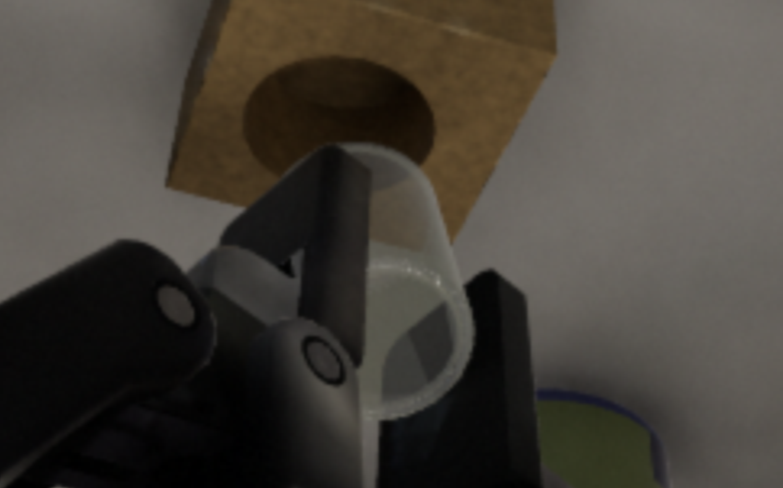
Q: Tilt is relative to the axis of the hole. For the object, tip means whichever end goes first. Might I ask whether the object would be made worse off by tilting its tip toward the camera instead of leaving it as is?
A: No

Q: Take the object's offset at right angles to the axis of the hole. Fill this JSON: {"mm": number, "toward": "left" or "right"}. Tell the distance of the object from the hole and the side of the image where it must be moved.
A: {"mm": 3, "toward": "left"}

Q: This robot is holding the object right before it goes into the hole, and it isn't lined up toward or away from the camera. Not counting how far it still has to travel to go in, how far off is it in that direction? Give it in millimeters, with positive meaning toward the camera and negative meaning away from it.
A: -1 mm

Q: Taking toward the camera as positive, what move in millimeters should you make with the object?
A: 1 mm

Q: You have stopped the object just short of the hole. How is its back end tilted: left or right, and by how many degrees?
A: Right, 8°

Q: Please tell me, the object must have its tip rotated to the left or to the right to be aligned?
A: To the right.

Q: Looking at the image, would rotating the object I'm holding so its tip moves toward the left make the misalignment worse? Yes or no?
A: Yes
